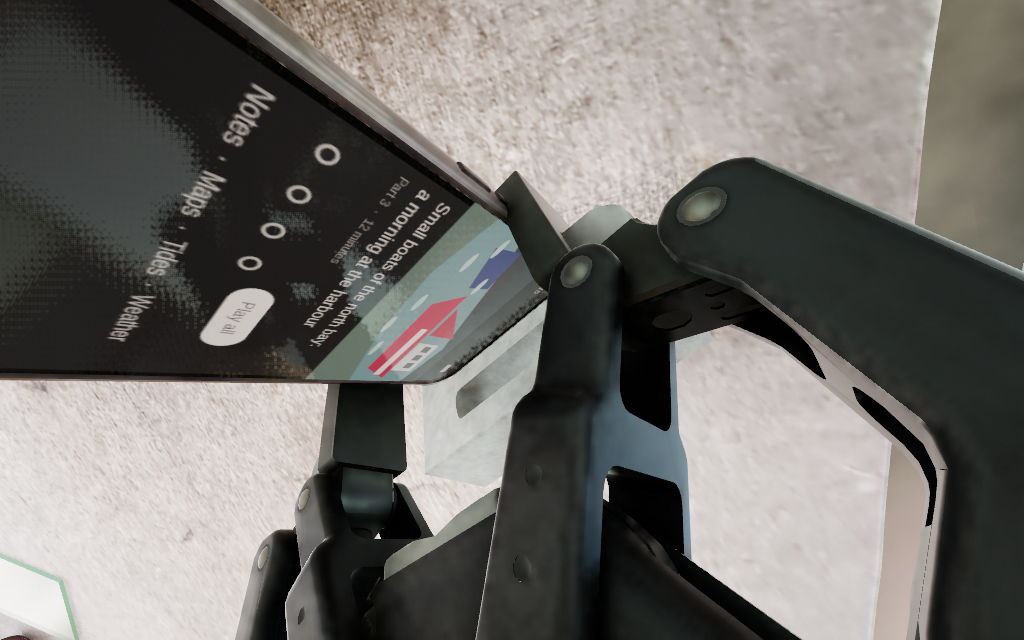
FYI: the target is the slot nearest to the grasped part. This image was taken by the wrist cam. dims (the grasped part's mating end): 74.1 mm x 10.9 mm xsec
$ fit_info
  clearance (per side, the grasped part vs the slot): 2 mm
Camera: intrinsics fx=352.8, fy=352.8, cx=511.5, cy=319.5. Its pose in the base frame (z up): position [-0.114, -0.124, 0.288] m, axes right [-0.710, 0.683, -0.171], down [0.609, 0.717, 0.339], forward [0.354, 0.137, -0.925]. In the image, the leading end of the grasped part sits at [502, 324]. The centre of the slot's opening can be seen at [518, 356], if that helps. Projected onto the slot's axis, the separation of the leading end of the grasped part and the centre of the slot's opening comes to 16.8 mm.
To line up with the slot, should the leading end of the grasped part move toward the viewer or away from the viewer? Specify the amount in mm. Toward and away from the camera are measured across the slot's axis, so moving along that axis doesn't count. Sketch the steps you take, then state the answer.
Leading end at [502, 324], slot at [518, 356]
Gap along the axis ≈ 16.8 mm
Pushed straight in, it lands at [530, 341]
Its miss has a component of 3.0 px toward the viewer
Scale that way ≈ 1.62 px/mm
Offset = 3.0 / 1.62 = 1.9 mm
=> Away, 1.9 mm
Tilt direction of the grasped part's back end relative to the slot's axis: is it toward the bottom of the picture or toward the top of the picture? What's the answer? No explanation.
Down
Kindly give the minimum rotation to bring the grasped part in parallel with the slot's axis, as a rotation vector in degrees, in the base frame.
[22, 1, 1]
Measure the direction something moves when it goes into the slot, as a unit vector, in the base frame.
[0.00, 0.85, -0.52]
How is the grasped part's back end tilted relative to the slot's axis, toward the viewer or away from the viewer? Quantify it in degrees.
Toward, 20°
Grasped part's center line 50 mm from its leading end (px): [395, 294]
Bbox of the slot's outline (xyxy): [454, 284, 602, 421]
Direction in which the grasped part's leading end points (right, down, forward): [0.53, 0.16, 0.83]
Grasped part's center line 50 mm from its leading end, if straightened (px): [384, 250]
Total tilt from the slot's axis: 22°
